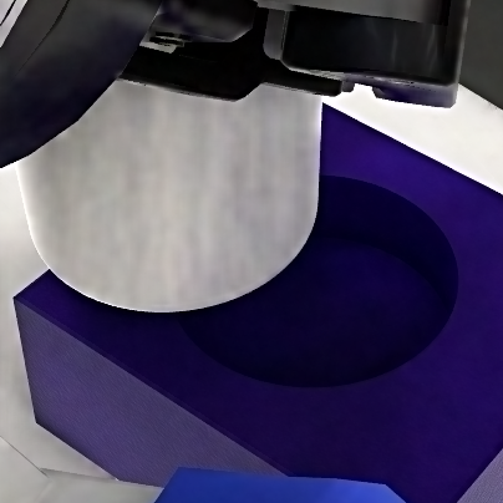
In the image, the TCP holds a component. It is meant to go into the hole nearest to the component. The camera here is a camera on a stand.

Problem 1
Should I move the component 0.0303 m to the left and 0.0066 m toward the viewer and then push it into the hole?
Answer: Not yet. That move goes the wrong way. Move the component 0.0303 m to the right and 0.0066 m toward the viewer. Then guide it straight in.
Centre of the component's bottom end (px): [176, 218]
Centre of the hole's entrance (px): [314, 273]
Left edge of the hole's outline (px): [167, 280]
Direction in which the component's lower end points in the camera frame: [-0.02, 0.77, 0.64]
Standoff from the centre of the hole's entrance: 0.0128 m
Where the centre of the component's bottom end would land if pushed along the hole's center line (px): [179, 259]
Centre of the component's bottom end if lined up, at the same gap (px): [314, 233]
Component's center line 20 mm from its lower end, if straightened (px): [170, 152]
